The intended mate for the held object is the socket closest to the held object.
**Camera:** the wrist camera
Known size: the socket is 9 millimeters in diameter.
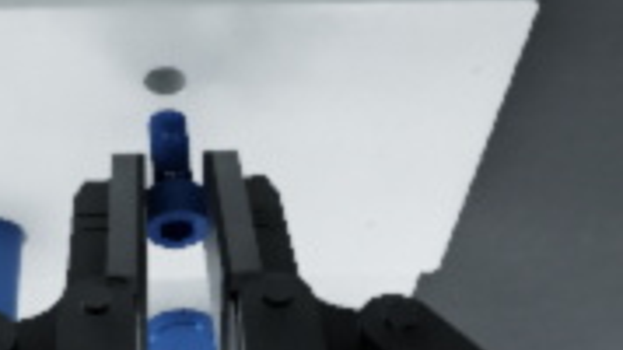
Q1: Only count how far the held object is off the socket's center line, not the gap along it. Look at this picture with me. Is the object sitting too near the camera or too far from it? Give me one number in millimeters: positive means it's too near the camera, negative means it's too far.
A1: -3.8 mm

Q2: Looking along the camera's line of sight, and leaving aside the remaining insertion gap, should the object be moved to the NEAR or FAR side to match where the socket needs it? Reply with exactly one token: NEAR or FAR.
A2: NEAR

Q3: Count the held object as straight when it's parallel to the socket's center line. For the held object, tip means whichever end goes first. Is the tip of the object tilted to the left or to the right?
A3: The tip is tilted to the left.

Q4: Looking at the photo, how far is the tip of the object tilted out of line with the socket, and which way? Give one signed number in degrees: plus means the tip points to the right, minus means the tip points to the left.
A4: -3°
